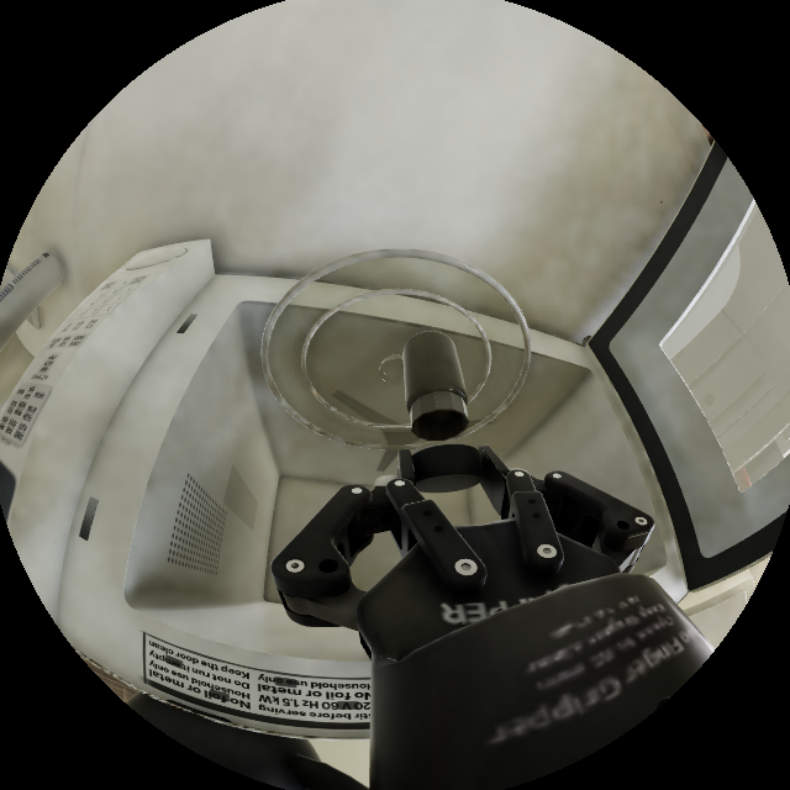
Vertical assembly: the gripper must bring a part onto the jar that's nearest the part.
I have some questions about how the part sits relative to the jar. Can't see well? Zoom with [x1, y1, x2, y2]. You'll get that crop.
[360, 400, 490, 530]
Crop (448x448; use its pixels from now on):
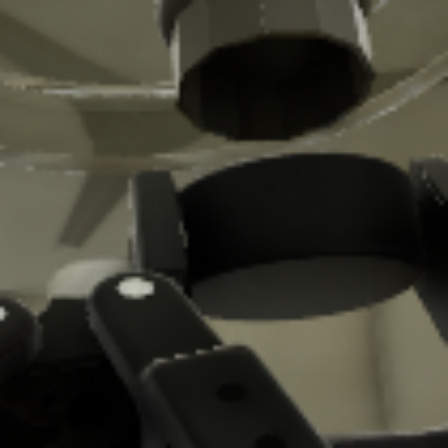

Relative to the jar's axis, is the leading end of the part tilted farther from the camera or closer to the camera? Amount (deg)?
closer, 6 degrees

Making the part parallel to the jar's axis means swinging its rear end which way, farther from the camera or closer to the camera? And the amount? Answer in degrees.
closer, 6 degrees

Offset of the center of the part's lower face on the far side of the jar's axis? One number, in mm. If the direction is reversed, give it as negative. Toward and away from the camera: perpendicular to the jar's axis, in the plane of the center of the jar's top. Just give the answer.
1.5

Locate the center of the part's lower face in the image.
(290, 198)

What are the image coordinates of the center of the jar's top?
(276, 91)

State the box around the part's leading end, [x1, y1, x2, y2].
[167, 148, 413, 237]

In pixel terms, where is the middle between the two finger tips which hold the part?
(287, 223)

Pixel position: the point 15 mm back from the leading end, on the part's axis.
(298, 281)

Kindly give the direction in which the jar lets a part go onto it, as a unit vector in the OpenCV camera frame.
[-0.02, -0.77, 0.64]

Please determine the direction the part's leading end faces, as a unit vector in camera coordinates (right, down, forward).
[-0.02, -0.83, 0.55]

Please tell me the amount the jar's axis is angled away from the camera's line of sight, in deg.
57 degrees

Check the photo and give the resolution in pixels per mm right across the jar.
5.5

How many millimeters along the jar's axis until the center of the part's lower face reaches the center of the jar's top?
21.3 mm

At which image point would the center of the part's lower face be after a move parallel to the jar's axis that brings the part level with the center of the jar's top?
(277, 95)
